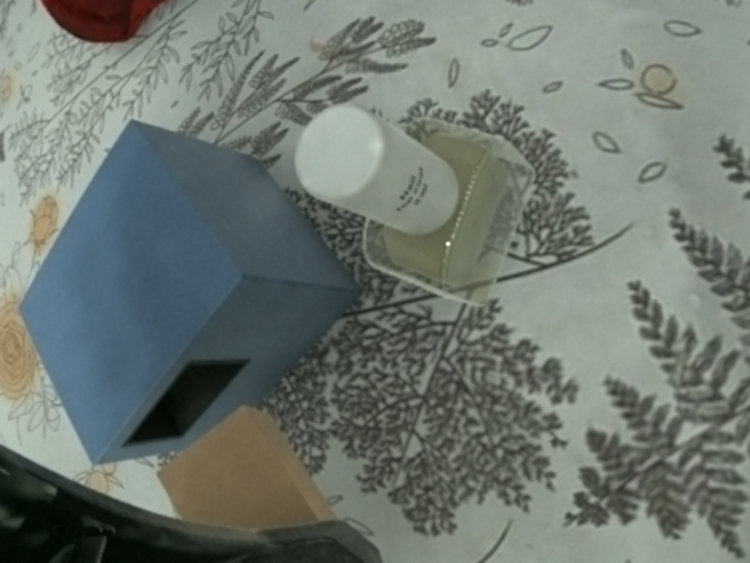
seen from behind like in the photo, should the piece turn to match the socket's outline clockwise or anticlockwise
anticlockwise
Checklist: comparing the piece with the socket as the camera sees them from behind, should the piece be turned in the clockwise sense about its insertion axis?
No
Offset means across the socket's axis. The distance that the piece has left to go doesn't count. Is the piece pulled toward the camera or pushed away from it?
pulled
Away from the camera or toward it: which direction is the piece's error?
Toward the camera.
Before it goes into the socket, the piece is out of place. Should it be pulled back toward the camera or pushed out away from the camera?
Pushed out
